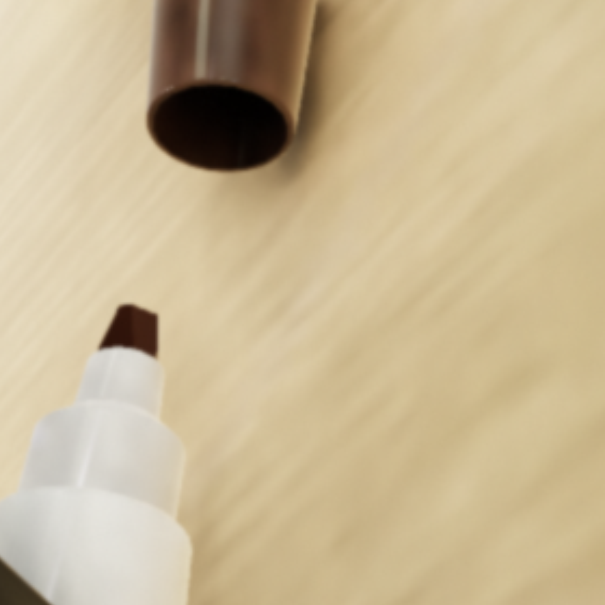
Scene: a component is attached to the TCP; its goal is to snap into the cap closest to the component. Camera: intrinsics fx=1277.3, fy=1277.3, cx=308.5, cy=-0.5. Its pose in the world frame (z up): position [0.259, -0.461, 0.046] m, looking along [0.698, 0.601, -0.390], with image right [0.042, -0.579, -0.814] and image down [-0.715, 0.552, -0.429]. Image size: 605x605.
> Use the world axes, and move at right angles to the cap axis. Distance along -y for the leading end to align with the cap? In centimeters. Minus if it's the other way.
0.02

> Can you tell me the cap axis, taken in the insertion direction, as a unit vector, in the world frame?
[1.00, 0.00, 0.00]

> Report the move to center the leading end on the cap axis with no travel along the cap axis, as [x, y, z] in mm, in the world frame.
[0.0, -0.2, -5.7]

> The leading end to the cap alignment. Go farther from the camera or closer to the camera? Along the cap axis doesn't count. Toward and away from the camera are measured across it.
Farther

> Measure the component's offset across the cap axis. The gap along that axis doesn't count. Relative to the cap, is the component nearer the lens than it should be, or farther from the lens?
Nearer

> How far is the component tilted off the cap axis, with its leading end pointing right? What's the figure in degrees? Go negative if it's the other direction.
3

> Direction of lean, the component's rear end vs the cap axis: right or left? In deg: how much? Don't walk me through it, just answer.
3° left

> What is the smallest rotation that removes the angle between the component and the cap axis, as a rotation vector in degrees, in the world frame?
[0, -3, 0]

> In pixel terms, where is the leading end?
(143, 303)

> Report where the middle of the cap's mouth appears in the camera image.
(220, 128)

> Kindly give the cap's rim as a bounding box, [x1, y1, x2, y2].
[152, 84, 288, 169]

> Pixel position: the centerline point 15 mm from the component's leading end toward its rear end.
(108, 465)

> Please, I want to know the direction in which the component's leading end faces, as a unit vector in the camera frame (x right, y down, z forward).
[0.09, -0.69, 0.71]

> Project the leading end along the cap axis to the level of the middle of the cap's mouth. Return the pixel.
(171, 107)

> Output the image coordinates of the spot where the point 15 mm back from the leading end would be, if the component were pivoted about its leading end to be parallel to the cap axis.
(118, 468)

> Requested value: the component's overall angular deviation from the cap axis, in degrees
3
